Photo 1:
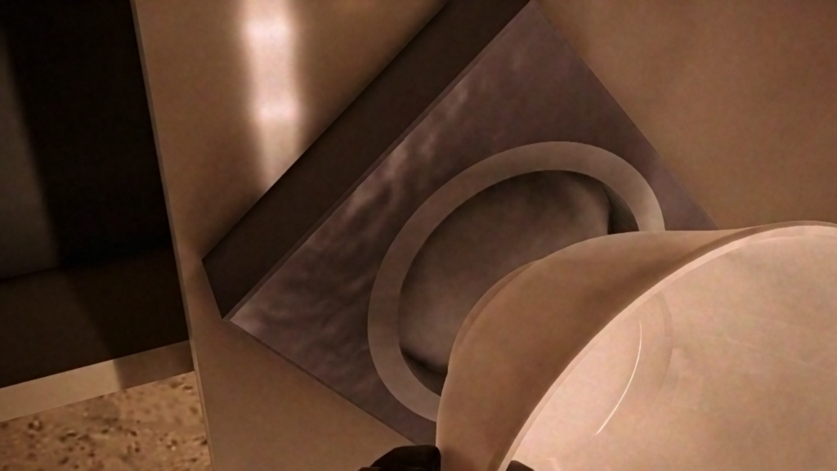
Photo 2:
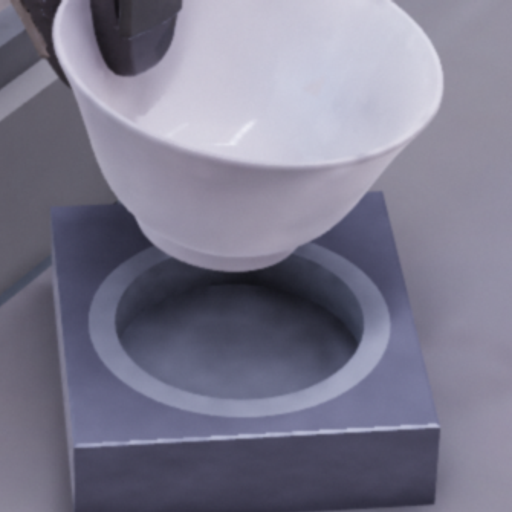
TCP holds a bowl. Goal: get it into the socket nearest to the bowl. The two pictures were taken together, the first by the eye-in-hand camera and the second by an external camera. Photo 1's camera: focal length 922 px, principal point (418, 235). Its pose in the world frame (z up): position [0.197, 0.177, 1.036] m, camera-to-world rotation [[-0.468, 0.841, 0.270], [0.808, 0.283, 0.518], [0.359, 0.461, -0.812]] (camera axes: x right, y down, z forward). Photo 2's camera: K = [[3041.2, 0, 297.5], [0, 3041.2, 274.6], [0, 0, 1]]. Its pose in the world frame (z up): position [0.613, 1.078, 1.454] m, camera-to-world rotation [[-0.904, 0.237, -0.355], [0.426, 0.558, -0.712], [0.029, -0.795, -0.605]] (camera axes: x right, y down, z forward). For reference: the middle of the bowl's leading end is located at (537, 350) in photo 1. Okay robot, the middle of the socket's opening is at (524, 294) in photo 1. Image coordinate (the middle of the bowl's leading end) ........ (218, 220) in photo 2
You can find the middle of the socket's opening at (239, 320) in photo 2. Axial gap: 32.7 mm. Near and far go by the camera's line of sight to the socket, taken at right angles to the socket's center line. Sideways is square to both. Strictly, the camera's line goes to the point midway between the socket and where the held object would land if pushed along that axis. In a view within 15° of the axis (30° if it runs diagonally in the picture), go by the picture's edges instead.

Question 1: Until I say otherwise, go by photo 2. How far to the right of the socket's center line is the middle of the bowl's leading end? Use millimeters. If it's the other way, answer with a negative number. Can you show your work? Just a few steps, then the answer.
Leading end at (218, 220), socket at (239, 320)
Gap along the axis ≈ 32.7 mm
Pushed straight in, it lands at (217, 298)
Its miss has a component of 22.7 px to the left
Scale that way ≈ 2.98 px/mm
Offset = 22.7 / 2.98 = 7.6 mm
Answer: -7.6
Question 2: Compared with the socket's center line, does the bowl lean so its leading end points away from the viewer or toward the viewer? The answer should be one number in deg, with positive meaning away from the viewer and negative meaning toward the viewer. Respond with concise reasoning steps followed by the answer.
Leading end at (218, 220)
50 mm back along its center line: (241, 95)
If it were straight, that would be at (220, 94)
The difference has a component of 0.3 px away from the viewer
At about 1.74 px/mm, that's 0.3 / 1.74 = 0.2 mm
Its rear end leans asin(0.2 / 50) = 0° that way
Answer: 0
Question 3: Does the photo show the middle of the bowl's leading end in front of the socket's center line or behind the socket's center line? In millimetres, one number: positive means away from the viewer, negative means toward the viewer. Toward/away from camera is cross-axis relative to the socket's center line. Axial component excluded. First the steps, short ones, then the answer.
Photo 2: leading end at (218, 220), socket at (239, 320)
Photo 1: leading end at (537, 350), socket at (524, 294)
Let g be the gap along the axis, d the offset away from photo 2's camera, and s the offset to the right in photo 2
s ≈ -7.6 mm
In photo 2 it looks 32.9 mm out along the axis: 0.79 g + 0.62 d = 32.9
In photo 1 it looks 13.6 mm out along the axis: 0.68 g - 0.73 d + 0.02 s = 13.6
Solving: g = 32.6 mm, d = 11.5 mm
Answer: 11.5
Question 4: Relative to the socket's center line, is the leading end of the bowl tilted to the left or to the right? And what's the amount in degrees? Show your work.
Leading end at (218, 220)
50 mm back along its center line: (241, 95)
If it were straight, that would be at (220, 94)
The difference has a component of 20.9 px to the right
At about 3.12 px/mm, that's 20.9 / 3.12 = 6.7 mm
Its rear end leans asin(6.7 / 50) = 8° that way, so its leading end points to the left
Answer: Left, 8 degrees
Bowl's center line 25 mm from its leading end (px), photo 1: (593, 398)
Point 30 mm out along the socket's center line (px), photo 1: (572, 350)
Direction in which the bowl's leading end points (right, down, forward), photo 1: [-0.46, -0.37, 0.81]
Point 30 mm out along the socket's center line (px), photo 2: (241, 248)
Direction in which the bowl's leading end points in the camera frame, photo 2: [-0.16, 0.79, 0.59]
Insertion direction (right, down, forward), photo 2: [-0.03, 0.80, 0.61]
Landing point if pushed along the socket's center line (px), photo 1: (486, 289)
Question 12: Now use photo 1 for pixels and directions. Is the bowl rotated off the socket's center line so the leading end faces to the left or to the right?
Left
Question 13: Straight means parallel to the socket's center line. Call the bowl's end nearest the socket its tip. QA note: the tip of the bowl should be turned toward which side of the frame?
Right
